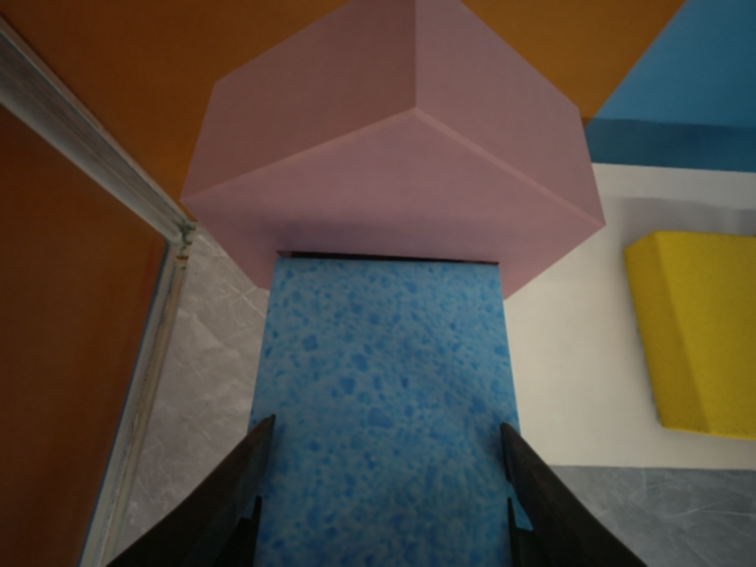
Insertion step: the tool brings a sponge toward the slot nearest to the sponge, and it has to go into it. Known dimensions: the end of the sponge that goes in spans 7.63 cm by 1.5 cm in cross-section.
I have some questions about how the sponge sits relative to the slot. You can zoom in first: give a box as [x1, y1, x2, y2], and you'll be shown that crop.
[160, 127, 600, 567]
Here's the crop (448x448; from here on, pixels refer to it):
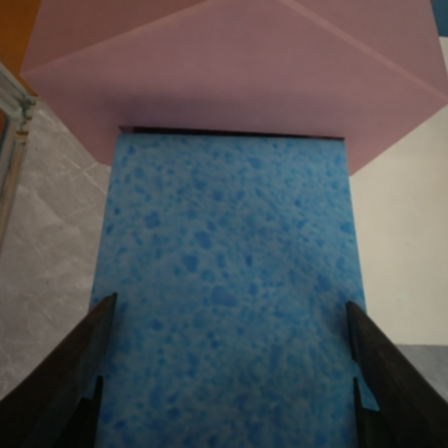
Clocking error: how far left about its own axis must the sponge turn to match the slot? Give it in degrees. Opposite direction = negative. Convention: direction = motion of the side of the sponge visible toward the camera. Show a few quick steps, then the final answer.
Across its leading end, its midline runs from [123, 141] to [335, 146]
Matched to the slot, that would run from [122, 138] to [333, 149]
So it's rolled about 4° left
Answer: -4
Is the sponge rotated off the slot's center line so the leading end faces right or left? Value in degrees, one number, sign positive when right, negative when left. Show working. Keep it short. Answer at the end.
Leading end at [228, 143]
50 mm back along its center line: [224, 297]
If it were straight, that would be at [223, 297]
The difference has a component of 1.0 px right
At about 3.4 px/mm, that's 1.0 / 3.4 = 0.3 mm
Its tail end leans asin(0.3 / 50) = 0° that way
Answer: 0
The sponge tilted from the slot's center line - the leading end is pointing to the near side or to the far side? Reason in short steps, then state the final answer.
If it were straight, the sponge would be seen about 67° from end-on
It's seen about 63° from end-on
Its tail end leans 67 - 63 = 4° to the near side, so its leading end points to the far side
Answer: Far side
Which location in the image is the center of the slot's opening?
[231, 140]
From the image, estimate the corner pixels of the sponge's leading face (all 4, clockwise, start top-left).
[118, 131], [343, 136], [331, 155], [130, 150]
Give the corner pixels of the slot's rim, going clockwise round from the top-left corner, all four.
[118, 124], [347, 137], [330, 154], [128, 143]
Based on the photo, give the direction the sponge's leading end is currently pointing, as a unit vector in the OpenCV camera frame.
[0.03, -0.91, 0.41]
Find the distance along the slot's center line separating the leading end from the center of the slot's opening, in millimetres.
1.3
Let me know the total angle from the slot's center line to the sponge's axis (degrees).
4
